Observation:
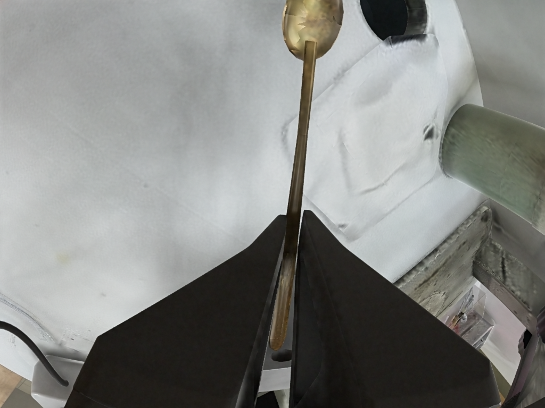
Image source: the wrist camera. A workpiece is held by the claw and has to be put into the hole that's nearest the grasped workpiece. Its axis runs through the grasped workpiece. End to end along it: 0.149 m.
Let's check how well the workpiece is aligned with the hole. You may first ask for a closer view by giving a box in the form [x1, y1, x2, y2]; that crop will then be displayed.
[220, 290, 320, 390]
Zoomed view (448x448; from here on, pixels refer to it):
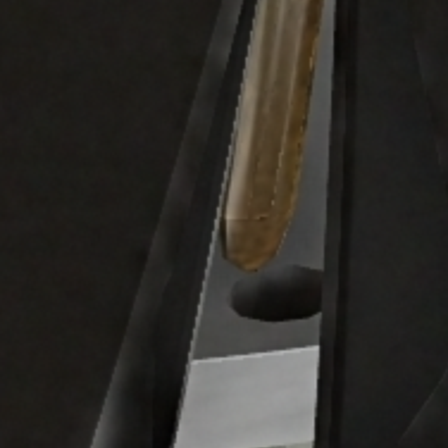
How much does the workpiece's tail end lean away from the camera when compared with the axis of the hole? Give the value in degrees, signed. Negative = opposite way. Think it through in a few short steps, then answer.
Leading end at [248, 266]
30 mm back along its center line: [277, 72]
If it were straight, that would be at [277, 104]
The difference has a component of 33.0 px away from the camera
At about 8.37 px/mm, that's 33.0 / 8.37 = 3.9 mm
Its tail end leans asin(3.9 / 30) = 7° that way, so its leading end points towards the camera
Answer: +7
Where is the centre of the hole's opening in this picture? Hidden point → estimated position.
[284, 293]
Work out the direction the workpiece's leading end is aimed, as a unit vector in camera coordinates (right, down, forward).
[-0.08, 0.93, 0.35]
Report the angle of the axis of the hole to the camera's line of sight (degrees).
29°
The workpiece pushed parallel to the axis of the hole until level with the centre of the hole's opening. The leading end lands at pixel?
[244, 288]
